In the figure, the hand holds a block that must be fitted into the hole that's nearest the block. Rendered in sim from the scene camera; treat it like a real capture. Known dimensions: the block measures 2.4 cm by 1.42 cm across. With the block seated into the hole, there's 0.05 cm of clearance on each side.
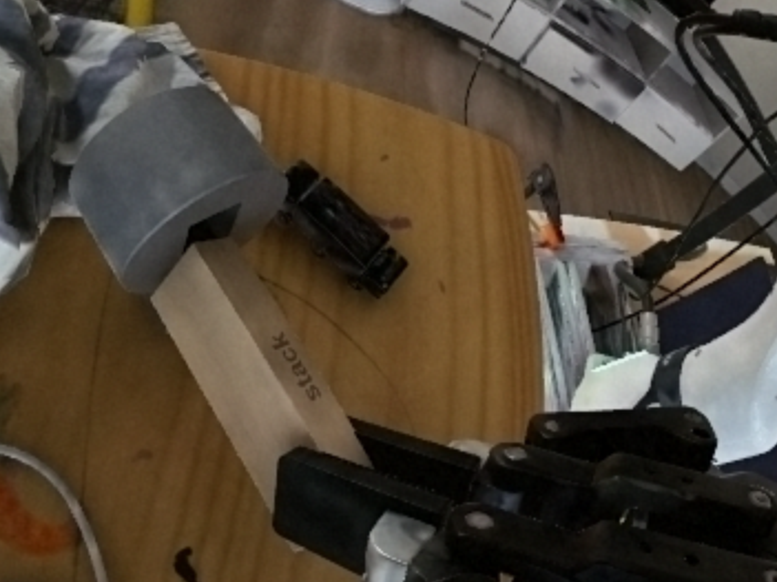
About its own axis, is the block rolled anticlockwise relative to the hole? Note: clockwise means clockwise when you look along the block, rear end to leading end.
no
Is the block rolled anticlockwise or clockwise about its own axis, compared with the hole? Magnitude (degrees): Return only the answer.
27° clockwise
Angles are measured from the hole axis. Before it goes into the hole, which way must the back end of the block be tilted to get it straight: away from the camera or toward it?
The back end must be tilted 4° away from the camera.
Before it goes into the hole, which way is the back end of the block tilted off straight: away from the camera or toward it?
The back end is tilted 4° toward the camera.
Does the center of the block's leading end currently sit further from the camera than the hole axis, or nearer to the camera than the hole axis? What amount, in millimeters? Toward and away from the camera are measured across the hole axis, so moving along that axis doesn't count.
2.4 mm further
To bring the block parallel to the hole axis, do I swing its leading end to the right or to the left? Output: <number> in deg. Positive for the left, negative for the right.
0
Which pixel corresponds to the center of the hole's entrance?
(208, 238)
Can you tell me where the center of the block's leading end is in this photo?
(189, 267)
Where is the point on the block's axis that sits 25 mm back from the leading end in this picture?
(239, 349)
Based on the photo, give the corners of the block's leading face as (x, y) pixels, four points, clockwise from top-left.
(191, 242), (232, 235), (187, 289), (148, 298)
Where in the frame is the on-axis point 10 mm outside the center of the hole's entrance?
(229, 269)
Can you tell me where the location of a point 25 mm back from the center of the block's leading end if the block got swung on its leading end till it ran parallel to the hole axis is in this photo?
(240, 349)
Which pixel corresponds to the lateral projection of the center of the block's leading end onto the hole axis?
(215, 247)
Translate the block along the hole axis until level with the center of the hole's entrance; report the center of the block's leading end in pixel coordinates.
(183, 258)
